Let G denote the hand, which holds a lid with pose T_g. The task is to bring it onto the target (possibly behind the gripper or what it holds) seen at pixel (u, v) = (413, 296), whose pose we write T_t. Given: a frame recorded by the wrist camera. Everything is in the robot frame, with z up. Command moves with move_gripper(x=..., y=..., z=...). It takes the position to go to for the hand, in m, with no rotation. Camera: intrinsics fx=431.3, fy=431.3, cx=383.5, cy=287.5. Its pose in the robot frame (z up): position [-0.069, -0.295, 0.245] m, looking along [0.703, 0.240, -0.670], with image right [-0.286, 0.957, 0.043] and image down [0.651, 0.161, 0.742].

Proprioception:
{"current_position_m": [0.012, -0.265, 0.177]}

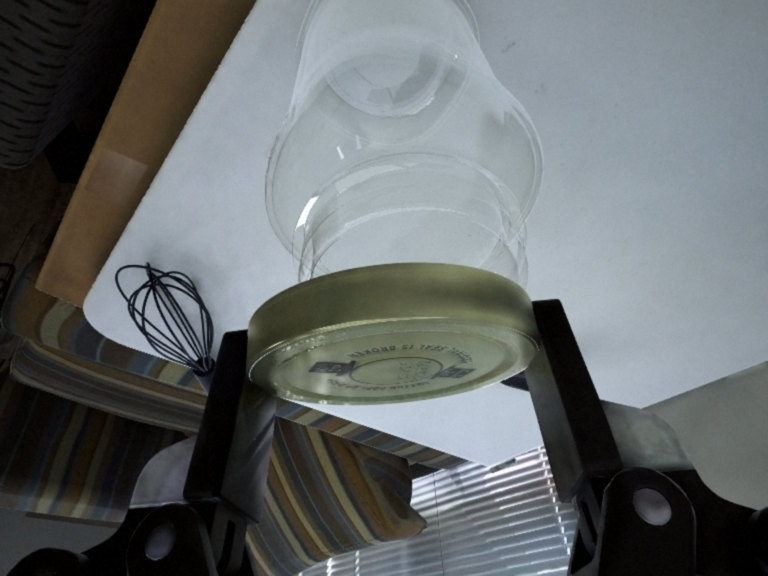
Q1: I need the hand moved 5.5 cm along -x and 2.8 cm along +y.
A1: move_gripper(x=-0.043, y=-0.237, z=0.177)
